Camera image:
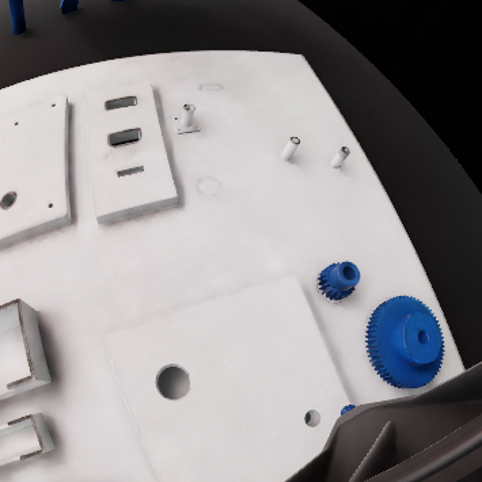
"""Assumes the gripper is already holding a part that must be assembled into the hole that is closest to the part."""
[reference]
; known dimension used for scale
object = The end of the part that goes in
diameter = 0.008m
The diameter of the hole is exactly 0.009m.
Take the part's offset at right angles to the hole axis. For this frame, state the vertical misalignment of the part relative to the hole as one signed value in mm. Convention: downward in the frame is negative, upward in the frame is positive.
+4.7 mm
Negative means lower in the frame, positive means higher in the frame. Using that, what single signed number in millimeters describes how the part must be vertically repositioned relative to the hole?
-4.7 mm
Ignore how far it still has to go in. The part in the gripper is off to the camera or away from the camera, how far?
Away from the camera, 4.6 mm.
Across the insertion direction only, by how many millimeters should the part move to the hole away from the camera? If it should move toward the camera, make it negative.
-4.6 mm
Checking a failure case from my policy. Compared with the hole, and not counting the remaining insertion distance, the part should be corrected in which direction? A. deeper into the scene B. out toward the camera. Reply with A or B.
B
